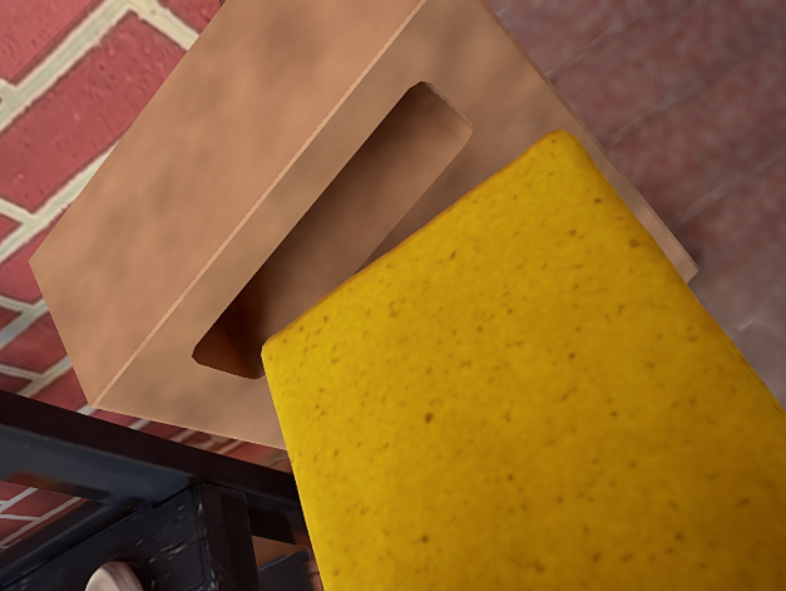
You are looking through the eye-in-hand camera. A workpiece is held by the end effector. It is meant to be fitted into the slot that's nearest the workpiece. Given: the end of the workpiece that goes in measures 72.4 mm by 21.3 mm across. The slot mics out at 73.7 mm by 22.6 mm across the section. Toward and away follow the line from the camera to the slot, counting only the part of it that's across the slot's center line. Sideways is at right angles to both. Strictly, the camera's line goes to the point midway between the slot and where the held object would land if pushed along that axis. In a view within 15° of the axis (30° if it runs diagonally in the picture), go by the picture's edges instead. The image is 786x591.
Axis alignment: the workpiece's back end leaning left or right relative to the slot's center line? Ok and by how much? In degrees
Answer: Left, 12.9°

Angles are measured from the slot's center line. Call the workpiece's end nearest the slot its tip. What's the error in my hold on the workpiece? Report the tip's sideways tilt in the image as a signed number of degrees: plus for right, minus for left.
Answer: 12.9°

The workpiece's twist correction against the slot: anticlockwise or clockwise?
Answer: The twist correction is anticlockwise.

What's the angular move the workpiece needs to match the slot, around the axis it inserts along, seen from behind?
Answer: 5.1 degrees counterclockwise

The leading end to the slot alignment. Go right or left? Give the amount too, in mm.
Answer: Left, 11.3 mm

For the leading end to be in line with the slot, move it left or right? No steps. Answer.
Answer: Left
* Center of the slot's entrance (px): (333, 242)
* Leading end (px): (423, 259)
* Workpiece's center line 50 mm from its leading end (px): (531, 480)
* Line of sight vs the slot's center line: 47.3°
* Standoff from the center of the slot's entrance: 17.8 mm
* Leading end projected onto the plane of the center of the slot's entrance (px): (377, 209)
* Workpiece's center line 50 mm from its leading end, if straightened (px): (595, 445)
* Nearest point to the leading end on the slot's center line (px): (376, 295)
